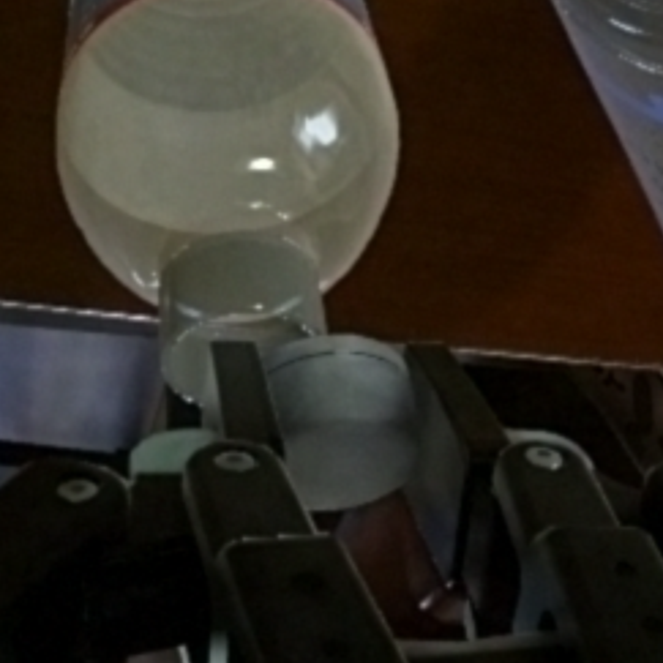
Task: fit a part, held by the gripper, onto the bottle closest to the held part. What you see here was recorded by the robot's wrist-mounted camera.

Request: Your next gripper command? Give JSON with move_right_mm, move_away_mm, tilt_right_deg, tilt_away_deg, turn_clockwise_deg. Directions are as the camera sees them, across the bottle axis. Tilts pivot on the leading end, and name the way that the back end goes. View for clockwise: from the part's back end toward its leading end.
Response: {"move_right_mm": -11.8, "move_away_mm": -6.2, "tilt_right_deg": -1, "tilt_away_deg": 1, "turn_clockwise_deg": 0}
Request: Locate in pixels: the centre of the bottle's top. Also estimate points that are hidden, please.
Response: [244, 362]
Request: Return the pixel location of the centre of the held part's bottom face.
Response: [324, 387]
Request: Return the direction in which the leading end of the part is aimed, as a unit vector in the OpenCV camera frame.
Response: [-0.06, -0.71, 0.70]
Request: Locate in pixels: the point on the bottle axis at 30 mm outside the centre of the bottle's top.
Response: [257, 533]
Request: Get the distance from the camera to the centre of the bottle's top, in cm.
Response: 16.9 cm
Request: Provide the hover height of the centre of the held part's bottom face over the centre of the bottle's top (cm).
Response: 0.2
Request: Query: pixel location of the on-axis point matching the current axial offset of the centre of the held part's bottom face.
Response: [245, 371]
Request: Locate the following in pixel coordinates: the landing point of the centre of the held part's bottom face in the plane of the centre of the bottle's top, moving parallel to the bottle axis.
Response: [323, 378]
